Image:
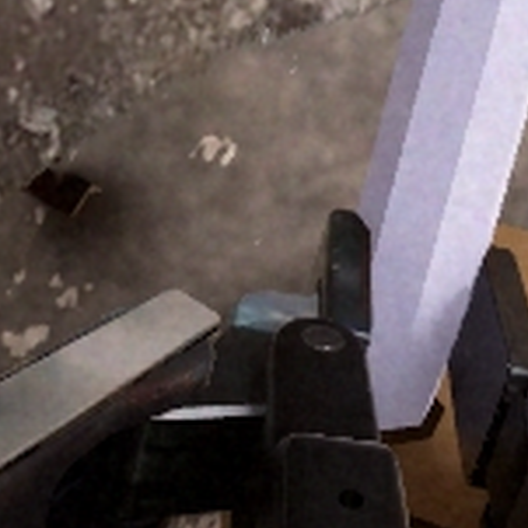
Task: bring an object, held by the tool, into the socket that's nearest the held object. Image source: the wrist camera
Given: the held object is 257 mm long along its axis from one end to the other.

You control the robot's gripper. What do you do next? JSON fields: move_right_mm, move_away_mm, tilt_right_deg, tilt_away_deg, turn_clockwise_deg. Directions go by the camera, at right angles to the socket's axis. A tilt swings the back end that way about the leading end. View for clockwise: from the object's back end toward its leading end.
{"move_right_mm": 0.4, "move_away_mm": 3.6, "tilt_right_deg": -5, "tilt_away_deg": 0, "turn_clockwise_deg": 0}
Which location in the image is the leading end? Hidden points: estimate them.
(379, 394)
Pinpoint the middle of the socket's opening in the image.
(380, 404)
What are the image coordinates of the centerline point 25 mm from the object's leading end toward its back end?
(412, 273)
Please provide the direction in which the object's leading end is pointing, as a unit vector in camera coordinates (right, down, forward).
[-0.24, 0.92, 0.29]
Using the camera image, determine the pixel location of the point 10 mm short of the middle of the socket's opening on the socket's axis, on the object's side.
(387, 357)
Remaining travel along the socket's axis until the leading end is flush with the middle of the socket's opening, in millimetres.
5 mm
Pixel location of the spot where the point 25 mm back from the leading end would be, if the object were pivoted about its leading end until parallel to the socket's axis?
(399, 270)
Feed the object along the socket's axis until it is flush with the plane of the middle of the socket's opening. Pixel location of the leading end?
(375, 415)
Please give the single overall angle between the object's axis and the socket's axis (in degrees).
5
